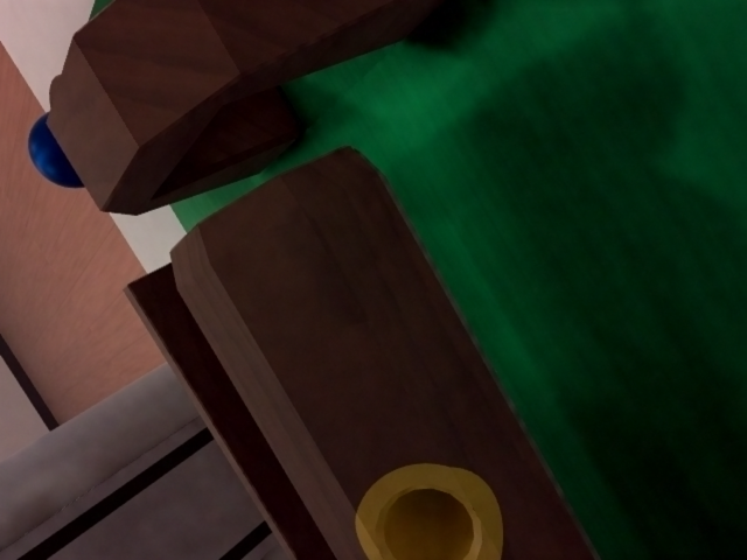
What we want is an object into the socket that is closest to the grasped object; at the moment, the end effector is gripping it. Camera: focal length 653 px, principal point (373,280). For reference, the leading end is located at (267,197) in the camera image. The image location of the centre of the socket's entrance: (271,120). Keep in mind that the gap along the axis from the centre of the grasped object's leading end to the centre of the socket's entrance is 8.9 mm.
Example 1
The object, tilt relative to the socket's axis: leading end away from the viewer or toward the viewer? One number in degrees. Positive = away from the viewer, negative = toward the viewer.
1
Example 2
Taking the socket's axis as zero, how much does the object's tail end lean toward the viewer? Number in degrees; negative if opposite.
1
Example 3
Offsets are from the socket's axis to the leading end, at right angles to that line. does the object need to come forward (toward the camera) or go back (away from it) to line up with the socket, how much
back, 9.3 mm
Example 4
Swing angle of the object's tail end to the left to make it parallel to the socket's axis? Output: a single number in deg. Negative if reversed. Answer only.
-1
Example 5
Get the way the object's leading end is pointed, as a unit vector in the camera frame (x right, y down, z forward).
[-0.49, -0.87, -0.06]
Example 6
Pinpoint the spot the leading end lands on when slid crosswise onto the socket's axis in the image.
(308,183)
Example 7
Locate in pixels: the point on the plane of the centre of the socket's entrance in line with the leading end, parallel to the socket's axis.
(224,125)
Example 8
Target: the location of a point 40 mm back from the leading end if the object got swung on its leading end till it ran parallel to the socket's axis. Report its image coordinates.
(450,506)
